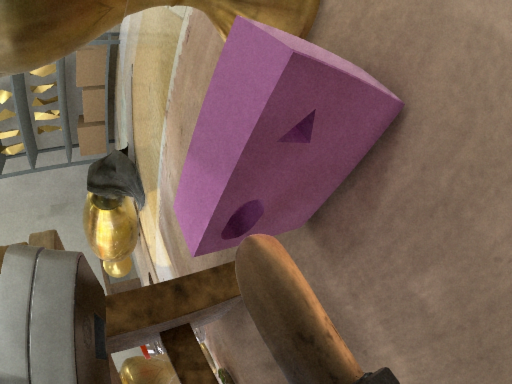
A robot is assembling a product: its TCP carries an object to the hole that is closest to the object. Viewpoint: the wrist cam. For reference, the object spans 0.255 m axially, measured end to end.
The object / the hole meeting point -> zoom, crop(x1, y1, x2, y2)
crop(180, 134, 430, 384)
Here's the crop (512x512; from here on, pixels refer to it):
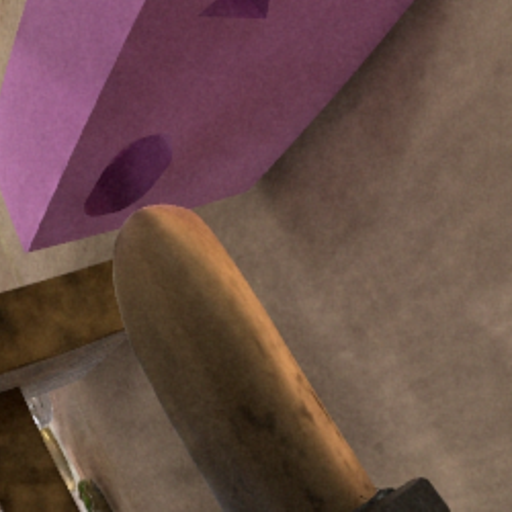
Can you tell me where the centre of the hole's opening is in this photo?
(131, 178)
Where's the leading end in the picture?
(136, 214)
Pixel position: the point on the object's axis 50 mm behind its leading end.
(253, 419)
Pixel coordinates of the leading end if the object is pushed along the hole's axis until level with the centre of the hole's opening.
(118, 180)
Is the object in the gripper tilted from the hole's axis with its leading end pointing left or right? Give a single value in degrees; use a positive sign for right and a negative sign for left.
-1
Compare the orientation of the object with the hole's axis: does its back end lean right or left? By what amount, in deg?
right, 1°
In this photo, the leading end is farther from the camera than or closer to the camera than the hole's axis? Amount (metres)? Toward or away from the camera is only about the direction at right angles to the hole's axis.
closer, 0.0020 m
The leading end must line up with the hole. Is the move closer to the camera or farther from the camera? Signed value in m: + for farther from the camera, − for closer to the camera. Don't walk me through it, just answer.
+0.0020
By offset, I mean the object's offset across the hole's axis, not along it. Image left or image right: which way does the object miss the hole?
Image left
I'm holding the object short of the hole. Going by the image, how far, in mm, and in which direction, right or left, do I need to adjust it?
2.8 mm, right
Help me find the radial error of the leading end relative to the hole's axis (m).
0.0034 m
